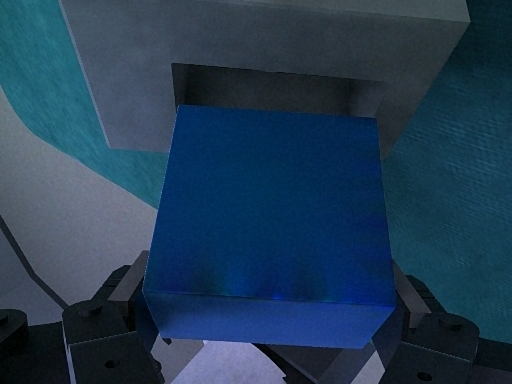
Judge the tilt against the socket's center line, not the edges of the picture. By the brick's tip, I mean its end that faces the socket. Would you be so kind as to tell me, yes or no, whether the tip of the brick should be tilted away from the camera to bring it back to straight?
No
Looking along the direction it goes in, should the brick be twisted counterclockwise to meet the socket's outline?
No.
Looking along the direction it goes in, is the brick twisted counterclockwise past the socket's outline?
Yes.
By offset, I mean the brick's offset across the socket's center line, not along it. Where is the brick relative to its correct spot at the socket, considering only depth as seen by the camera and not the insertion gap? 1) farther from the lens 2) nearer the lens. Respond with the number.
1
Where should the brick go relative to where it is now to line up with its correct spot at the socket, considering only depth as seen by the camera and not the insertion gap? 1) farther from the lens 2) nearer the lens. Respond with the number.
2
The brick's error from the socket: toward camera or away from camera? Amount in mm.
Away from camera, 6.1 mm.
